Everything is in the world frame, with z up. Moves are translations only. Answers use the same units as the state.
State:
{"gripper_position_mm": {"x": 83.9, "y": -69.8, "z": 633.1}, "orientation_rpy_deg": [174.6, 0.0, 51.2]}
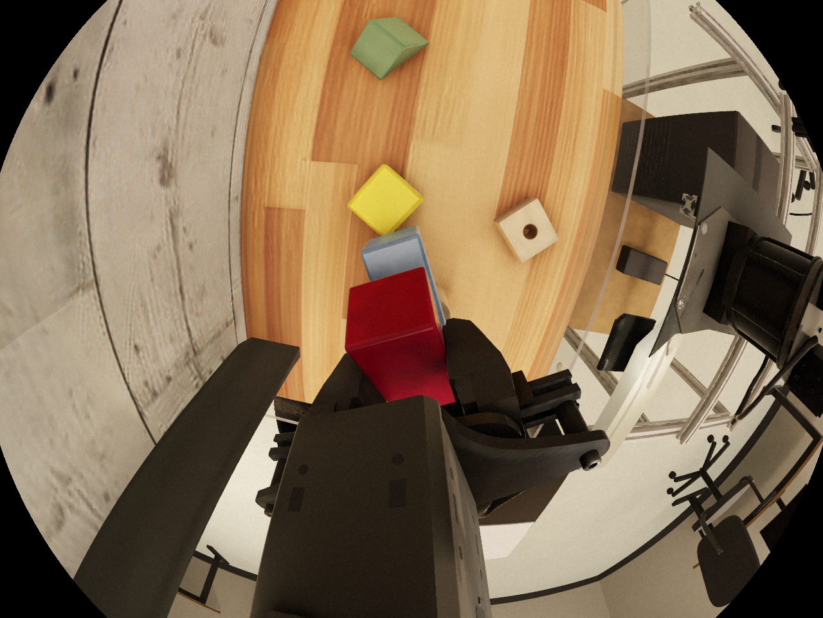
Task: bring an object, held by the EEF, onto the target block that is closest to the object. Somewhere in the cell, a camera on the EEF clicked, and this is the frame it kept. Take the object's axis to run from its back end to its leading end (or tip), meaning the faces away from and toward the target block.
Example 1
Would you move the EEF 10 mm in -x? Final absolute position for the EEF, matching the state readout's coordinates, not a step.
{"x": 73.9, "y": -69.8, "z": 633.1}
